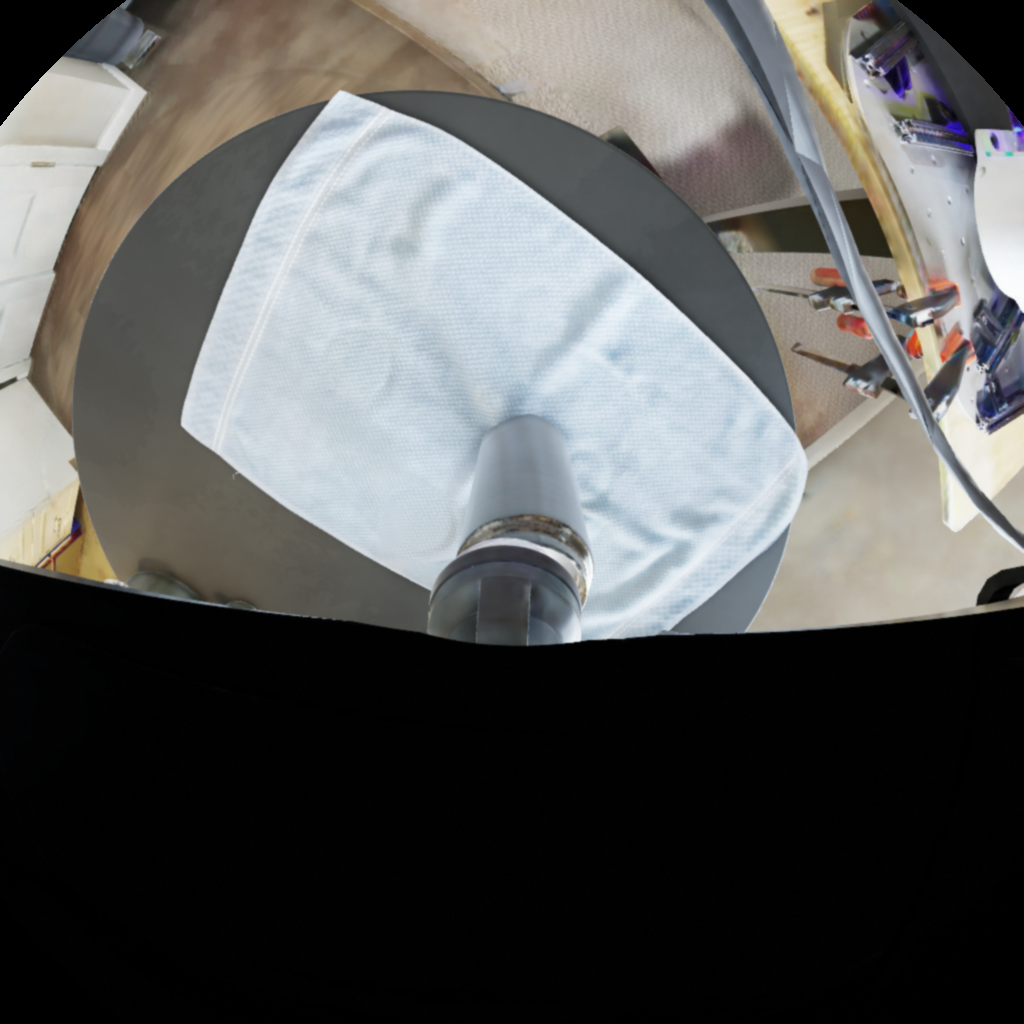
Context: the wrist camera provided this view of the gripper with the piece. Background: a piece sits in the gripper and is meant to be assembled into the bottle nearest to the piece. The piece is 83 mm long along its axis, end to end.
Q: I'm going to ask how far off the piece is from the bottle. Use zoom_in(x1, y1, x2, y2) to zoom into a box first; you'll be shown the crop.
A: zoom_in(360, 420, 650, 710)
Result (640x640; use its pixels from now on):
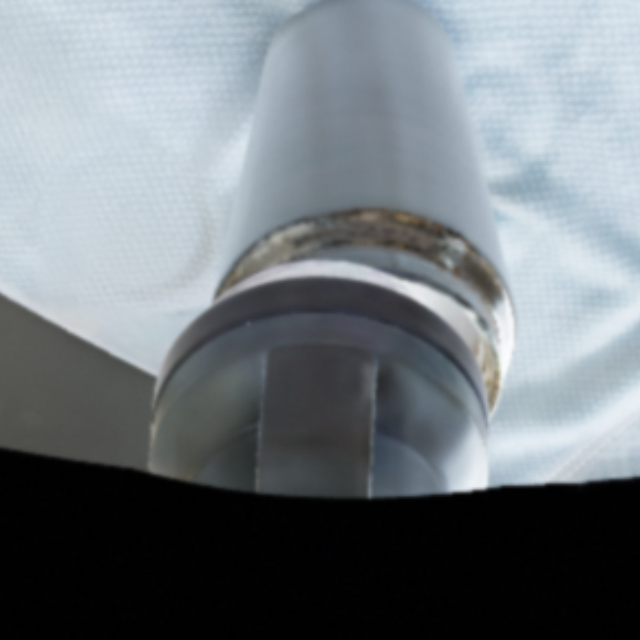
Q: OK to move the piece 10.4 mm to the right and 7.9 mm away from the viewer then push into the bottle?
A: No. Tilt the piece's back end 5 deg away from the viewer, pivoting on its leading end. Then make that move, and slide it straight in.
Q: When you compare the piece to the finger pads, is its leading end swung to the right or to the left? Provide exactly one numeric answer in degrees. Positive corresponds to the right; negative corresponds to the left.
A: 1
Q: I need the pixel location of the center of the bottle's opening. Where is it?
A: (362, 386)
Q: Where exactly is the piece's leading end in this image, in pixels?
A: (322, 374)
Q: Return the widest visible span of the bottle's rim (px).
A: 266 px
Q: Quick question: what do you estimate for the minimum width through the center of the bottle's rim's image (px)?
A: 200 px
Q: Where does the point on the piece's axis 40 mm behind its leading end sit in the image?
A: (317, 479)
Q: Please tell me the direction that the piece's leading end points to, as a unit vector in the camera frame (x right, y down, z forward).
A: [0.02, -0.43, 0.90]
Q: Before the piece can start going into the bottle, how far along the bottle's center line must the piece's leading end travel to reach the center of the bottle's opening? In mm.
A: 4.7 mm
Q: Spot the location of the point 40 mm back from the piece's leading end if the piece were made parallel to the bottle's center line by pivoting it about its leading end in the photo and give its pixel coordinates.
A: (317, 489)
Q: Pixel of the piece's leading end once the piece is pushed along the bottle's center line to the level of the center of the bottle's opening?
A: (323, 362)
